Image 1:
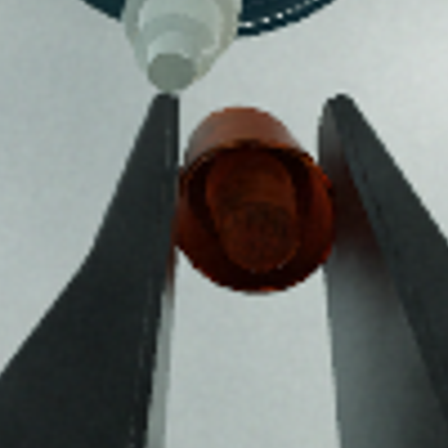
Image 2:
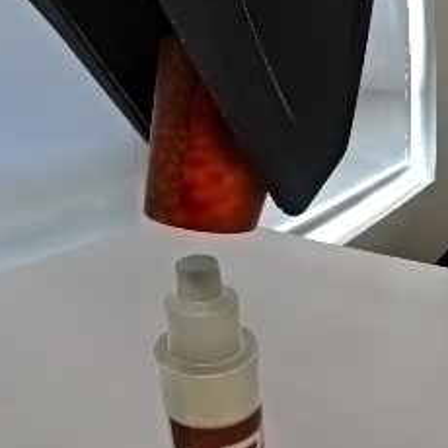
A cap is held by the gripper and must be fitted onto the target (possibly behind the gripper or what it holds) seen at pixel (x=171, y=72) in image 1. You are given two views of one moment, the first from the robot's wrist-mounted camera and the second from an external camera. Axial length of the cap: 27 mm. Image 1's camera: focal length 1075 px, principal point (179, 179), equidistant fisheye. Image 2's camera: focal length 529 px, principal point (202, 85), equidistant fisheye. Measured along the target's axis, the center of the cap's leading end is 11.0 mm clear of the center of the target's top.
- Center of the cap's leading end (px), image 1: (242, 159)
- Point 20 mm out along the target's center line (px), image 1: (165, 155)
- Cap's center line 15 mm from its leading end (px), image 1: (244, 201)
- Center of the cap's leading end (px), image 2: (200, 220)
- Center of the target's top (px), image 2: (197, 262)
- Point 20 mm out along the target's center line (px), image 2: (188, 134)
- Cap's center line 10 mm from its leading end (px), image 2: (211, 142)
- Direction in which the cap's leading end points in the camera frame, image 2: [-0.14, 0.99, -0.08]
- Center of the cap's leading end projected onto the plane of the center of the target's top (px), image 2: (205, 297)
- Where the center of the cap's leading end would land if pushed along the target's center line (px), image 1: (241, 114)

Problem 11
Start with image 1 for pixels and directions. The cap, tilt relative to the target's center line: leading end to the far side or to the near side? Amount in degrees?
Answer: Far side, 15°

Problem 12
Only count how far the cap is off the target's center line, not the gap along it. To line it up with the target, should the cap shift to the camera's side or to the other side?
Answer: the camera's side

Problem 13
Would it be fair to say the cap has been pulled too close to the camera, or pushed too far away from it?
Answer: pushed

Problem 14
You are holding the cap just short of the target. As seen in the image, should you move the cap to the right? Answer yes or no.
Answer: No

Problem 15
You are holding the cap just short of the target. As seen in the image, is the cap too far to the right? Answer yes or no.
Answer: Yes
